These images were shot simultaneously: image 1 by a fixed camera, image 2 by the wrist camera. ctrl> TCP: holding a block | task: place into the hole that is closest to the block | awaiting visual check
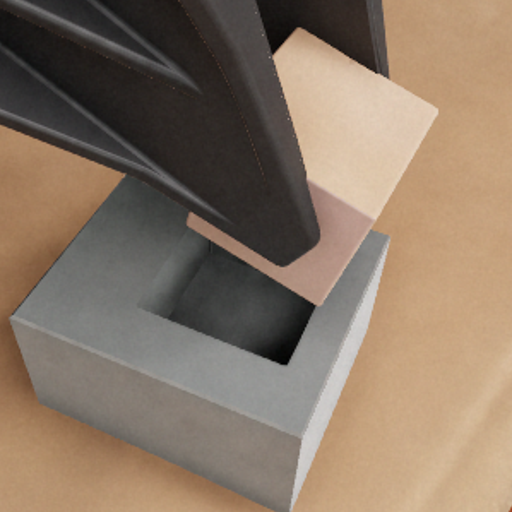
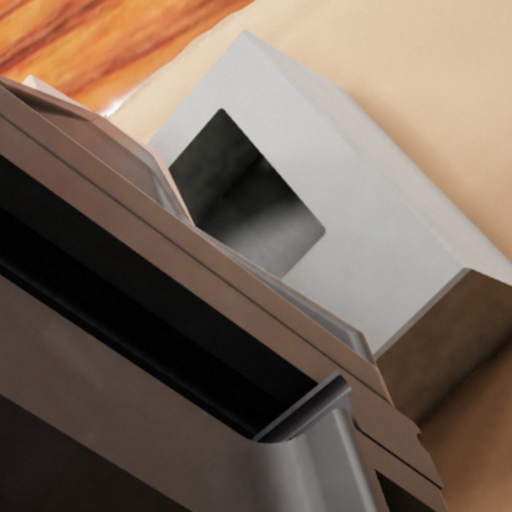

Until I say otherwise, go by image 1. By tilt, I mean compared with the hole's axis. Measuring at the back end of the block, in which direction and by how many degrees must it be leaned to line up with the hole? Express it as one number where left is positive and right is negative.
+12°

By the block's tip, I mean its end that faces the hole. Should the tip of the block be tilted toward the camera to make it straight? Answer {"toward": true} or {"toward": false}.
{"toward": true}

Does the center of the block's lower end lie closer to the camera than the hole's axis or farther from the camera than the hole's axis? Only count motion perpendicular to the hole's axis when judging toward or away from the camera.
farther

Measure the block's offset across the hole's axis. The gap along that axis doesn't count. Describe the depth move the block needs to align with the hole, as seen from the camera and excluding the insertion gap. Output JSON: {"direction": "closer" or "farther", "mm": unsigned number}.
{"direction": "closer", "mm": 10.5}

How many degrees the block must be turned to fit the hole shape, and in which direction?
4° counterclockwise

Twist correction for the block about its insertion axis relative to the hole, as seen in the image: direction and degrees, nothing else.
counterclockwise 4°
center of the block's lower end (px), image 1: (287, 214)
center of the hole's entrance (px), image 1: (244, 275)
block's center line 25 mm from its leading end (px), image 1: (327, 130)
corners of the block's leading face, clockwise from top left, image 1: (259, 131), (380, 204), (319, 308), (183, 226)
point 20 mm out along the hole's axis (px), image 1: (247, 202)
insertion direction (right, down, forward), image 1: [-0.06, 0.66, 0.75]
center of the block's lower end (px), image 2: (126, 268)
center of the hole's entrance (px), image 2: (208, 234)
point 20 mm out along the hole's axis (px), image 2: (130, 208)
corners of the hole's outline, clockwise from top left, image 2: (221, 106), (328, 230), (195, 368), (107, 238)
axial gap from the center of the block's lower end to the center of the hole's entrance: 6.4 mm
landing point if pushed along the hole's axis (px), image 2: (150, 275)
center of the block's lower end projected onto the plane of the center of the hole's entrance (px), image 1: (285, 236)
